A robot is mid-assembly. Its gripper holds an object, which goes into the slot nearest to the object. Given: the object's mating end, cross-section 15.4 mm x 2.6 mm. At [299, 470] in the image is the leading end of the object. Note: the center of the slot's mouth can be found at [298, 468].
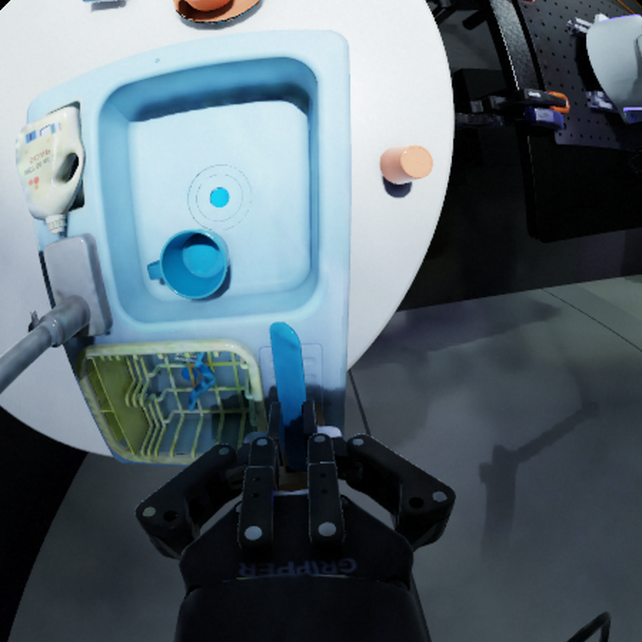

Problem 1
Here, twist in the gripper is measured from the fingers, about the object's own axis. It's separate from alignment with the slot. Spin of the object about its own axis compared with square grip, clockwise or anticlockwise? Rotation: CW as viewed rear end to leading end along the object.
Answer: Clockwise
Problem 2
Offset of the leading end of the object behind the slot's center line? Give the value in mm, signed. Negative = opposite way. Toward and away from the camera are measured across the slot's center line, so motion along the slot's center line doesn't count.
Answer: -4.0
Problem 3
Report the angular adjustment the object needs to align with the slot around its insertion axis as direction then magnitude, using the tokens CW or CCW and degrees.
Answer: CCW 16.9
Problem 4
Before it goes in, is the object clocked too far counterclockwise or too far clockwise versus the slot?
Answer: clockwise
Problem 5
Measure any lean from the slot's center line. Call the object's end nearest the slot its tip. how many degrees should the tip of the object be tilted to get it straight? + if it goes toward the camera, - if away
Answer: -9.4°
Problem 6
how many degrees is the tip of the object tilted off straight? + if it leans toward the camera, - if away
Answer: +9.4°
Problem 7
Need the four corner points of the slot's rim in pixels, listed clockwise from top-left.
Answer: [284, 465], [312, 463], [312, 471], [284, 473]
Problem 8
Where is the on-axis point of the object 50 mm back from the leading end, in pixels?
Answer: [291, 408]
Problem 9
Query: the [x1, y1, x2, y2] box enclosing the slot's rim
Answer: [284, 463, 312, 473]
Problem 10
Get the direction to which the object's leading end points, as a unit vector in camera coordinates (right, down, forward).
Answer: [0.06, 0.95, 0.30]
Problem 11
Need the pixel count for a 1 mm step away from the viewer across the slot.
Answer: 1.1
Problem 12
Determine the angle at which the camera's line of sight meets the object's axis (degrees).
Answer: 49.7 degrees
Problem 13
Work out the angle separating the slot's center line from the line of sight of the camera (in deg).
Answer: 40.5 degrees
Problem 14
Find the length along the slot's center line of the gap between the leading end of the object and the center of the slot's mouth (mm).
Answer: 2.8 mm
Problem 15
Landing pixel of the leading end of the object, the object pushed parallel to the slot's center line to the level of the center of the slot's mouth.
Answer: [299, 472]
